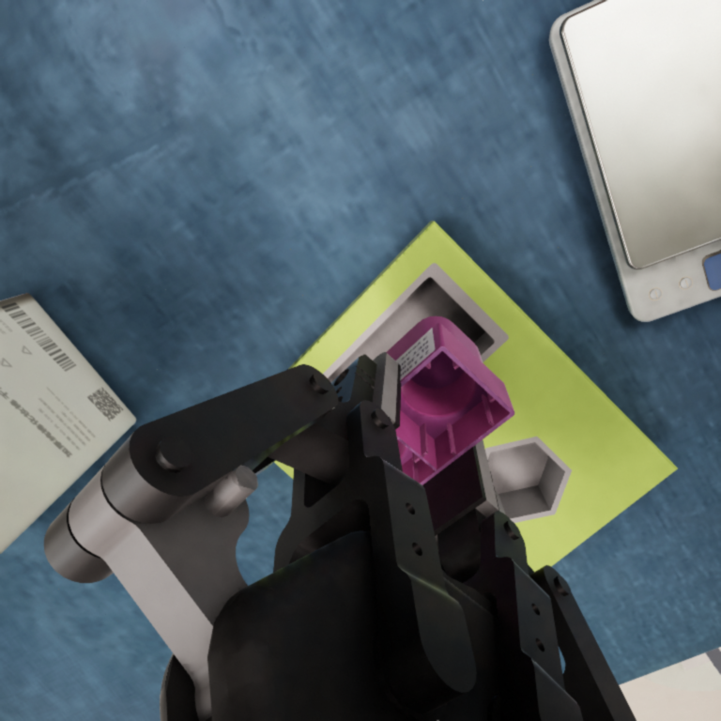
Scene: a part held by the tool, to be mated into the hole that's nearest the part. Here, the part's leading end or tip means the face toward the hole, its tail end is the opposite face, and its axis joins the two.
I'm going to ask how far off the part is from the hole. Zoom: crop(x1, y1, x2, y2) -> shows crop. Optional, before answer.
crop(300, 280, 590, 570)
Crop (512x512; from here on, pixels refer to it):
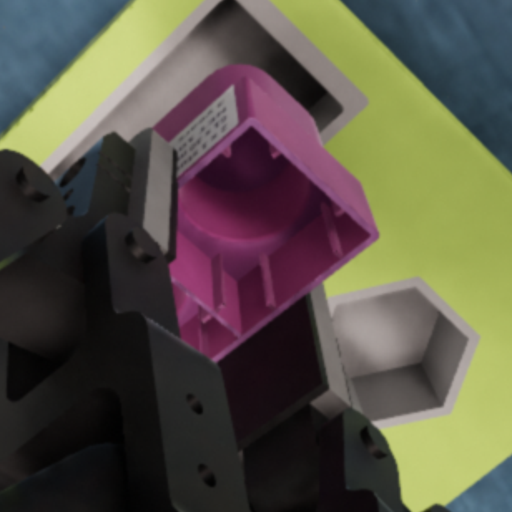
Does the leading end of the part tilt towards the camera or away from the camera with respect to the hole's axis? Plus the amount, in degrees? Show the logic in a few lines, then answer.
If it were straight, the part would be seen about 17° from end-on
It's seen about 28° from end-on
Its tail end leans 28 - 17 = 11° away from the camera, so its leading end points towards the camera
So: 11° towards
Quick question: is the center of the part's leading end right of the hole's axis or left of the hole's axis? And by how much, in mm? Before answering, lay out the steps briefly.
Leading end at [182, 185], hole at [180, 155]
Gap along the axis ≈ 22.5 mm
Pushed straight in, it lands at [182, 157]
Its miss has a component of 2.3 px right
Scale that way ≈ 4.34 px/mm
Offset = 2.3 / 4.34 = 0.5 mm
So: 0.5 mm right
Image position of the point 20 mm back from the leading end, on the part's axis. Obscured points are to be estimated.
[182, 235]
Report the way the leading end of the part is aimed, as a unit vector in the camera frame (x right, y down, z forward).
[0.07, -0.43, 0.90]
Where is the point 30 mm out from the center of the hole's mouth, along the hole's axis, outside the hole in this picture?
[179, 194]
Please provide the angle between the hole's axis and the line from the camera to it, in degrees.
15
